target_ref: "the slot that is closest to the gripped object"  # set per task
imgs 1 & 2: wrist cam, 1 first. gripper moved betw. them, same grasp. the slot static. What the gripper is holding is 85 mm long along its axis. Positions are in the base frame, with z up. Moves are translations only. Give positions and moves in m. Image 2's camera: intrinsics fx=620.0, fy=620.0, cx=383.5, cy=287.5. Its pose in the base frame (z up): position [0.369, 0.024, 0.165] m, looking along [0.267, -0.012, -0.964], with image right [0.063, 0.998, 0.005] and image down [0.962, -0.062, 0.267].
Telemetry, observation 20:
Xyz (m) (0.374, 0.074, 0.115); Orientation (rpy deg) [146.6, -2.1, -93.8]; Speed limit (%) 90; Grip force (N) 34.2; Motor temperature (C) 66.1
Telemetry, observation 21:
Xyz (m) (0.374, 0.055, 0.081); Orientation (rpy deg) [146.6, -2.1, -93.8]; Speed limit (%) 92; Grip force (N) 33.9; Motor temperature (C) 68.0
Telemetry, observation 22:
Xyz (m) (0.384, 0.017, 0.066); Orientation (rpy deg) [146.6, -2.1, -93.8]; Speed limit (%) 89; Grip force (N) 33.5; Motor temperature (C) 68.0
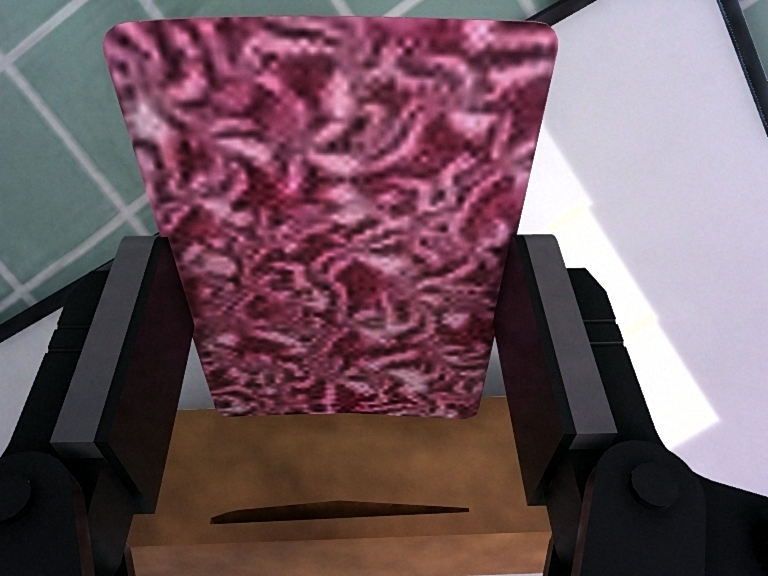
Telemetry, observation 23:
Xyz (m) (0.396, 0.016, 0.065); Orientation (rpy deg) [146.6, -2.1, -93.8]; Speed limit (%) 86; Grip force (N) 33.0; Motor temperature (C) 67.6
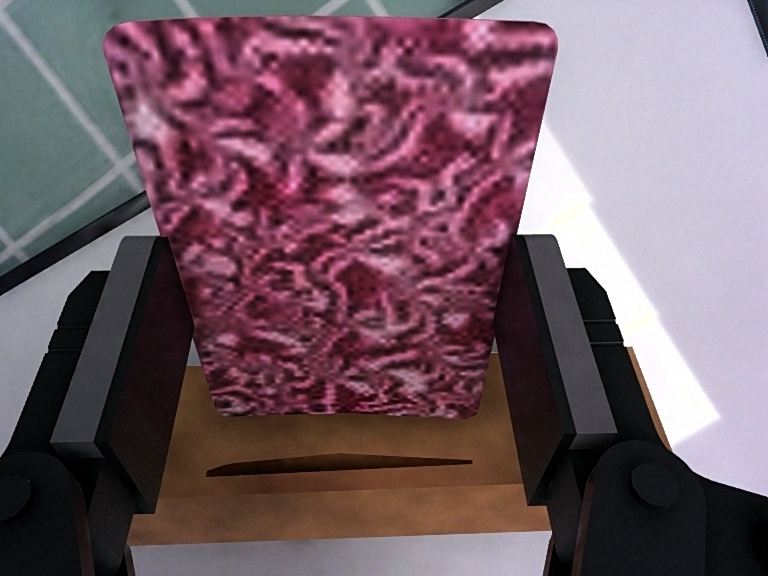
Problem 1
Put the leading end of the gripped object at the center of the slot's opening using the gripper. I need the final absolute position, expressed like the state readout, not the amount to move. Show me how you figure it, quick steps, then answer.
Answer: Now at (0.396, 0.016, 0.065)
Move by (0.010, -0.003, 0.002)
x: 0.396 + 0.010 = 0.406
y: 0.016 - 0.003 = 0.013
z: 0.065 + 0.002 = 0.067
Answer: (0.406, 0.013, 0.067)
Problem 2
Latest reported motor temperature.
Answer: 67.6 C
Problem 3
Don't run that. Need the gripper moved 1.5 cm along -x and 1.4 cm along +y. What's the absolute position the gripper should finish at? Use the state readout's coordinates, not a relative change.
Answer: (0.381, 0.030, 0.065)
